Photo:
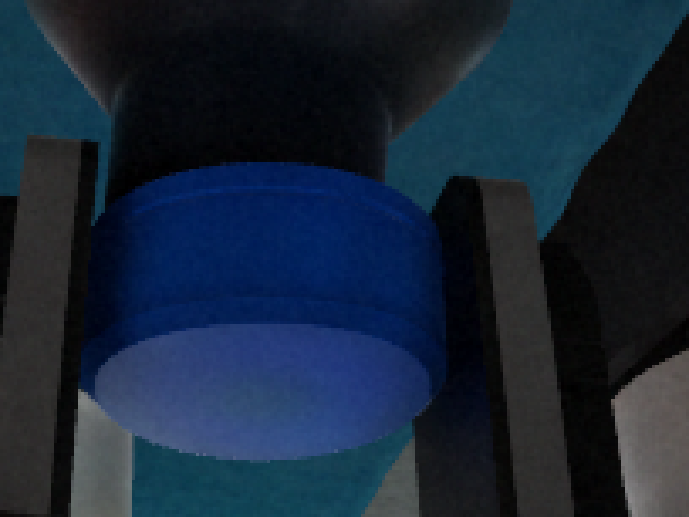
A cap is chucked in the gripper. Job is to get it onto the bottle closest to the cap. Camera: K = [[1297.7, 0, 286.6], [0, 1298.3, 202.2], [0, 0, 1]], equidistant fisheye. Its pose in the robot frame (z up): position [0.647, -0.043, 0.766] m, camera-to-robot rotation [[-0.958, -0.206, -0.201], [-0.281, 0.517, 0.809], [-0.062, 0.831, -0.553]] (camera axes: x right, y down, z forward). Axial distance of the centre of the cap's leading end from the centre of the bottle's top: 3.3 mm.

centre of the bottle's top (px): (240, 238)
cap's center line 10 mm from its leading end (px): (265, 350)
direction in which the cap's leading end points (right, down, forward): [-0.02, -0.83, 0.56]
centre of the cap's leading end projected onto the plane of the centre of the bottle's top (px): (265, 229)
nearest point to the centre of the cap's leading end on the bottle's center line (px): (237, 266)
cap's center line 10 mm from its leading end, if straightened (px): (255, 350)
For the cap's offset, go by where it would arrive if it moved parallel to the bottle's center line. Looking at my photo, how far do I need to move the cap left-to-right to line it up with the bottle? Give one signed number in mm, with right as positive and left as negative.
-2.4 mm
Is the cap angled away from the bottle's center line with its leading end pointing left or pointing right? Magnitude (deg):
5 deg left
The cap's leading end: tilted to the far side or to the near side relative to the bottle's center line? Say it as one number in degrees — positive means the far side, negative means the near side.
1
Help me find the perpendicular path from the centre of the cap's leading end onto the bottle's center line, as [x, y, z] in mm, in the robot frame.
[2.0, 2.4, 0.0]
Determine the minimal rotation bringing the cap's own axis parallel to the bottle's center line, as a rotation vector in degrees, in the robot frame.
[-2, 5, 0]
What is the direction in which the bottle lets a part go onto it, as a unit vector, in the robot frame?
[0.00, 0.00, -1.00]
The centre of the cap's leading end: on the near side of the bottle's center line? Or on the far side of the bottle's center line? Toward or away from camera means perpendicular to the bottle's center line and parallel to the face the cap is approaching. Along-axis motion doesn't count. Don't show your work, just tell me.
near side
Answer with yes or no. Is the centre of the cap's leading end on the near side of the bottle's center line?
yes
